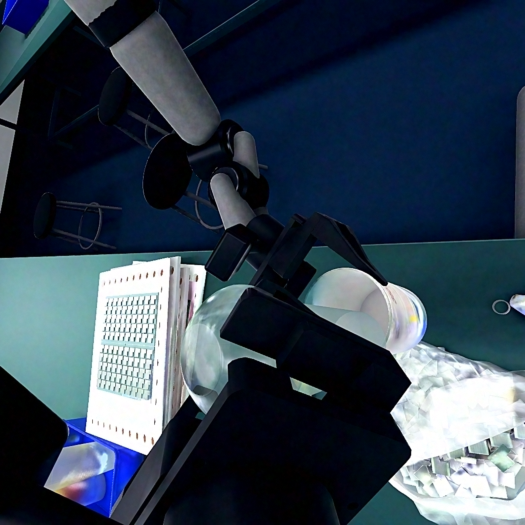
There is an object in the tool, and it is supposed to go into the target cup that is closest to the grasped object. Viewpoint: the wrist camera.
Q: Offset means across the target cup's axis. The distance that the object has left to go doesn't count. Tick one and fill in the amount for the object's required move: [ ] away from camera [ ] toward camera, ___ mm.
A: Away from camera, 14.8 mm

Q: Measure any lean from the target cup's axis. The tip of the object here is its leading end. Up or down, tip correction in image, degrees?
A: Down 1.8°

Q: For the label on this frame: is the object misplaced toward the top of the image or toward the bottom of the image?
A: Bottom

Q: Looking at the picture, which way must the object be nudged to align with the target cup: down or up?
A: Up

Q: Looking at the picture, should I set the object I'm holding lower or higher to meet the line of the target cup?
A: higher

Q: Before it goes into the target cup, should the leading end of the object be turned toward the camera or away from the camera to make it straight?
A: away
